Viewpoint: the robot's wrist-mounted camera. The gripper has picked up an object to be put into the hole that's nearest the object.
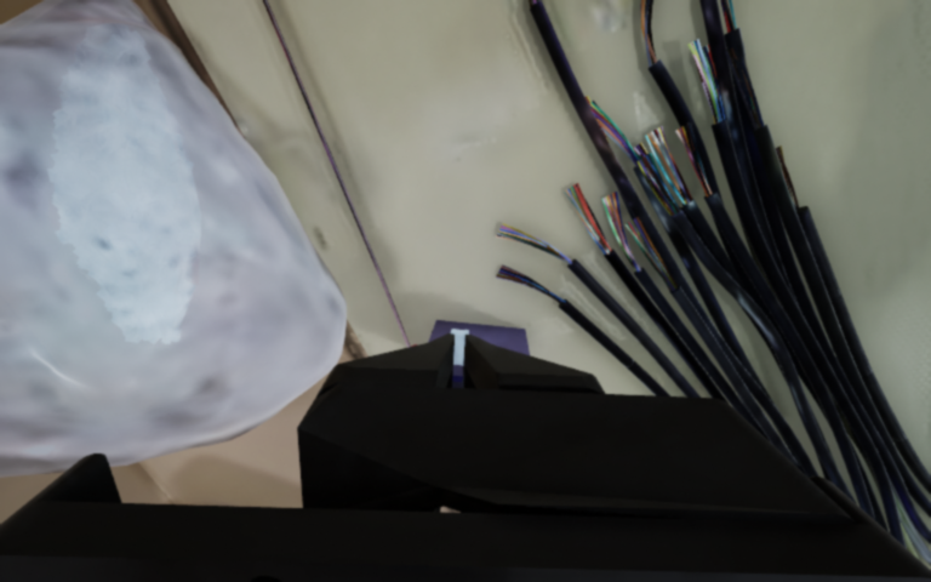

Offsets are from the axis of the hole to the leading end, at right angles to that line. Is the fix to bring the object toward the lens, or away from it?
Away from the lens, 1.6 mm.

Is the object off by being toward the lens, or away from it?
Toward the lens, 1.6 mm.

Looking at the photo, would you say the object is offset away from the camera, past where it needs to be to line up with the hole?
No

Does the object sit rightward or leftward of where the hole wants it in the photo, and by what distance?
Rightward, 1.8 mm
